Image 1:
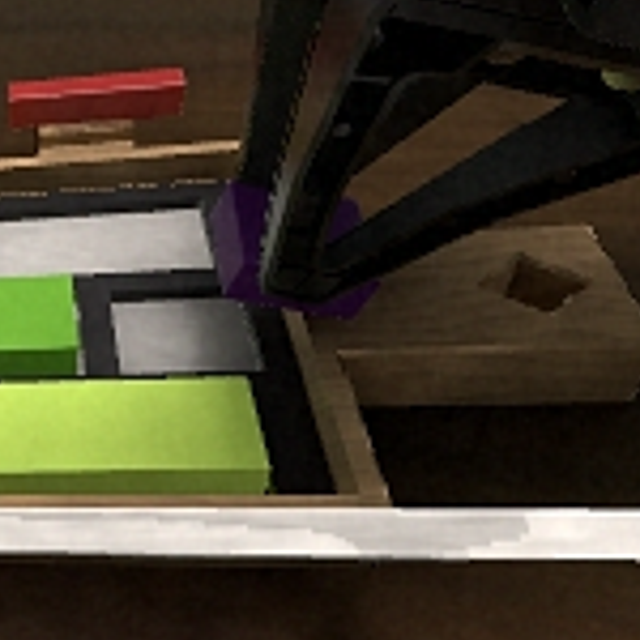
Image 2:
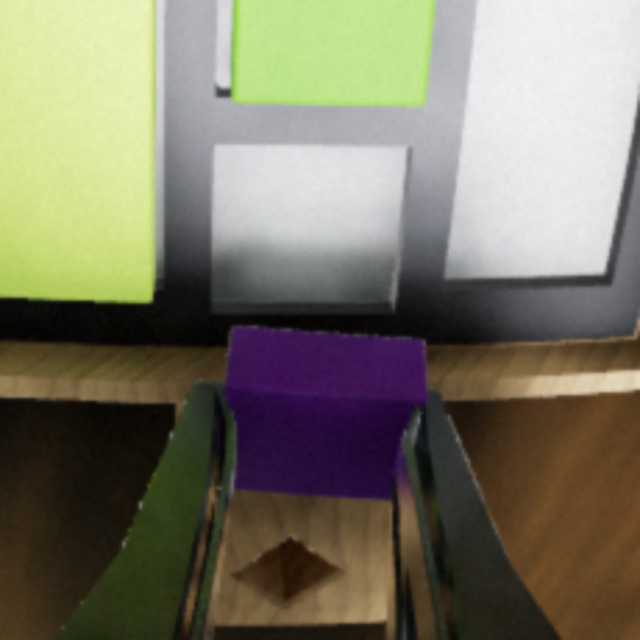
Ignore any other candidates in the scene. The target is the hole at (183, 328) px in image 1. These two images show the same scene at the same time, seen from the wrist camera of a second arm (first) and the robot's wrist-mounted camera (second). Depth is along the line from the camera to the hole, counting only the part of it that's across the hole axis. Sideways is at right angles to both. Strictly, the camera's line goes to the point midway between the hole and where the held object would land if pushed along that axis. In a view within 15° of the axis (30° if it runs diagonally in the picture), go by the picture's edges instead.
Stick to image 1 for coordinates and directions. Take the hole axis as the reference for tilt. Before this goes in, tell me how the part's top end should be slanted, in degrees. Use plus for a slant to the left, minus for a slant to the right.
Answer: +17°

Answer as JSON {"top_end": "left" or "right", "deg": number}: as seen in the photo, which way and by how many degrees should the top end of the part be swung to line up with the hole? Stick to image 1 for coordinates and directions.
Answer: {"top_end": "left", "deg": 17}

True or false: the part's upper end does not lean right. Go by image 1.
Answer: false

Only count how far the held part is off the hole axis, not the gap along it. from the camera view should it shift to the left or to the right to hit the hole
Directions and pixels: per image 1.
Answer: to the left
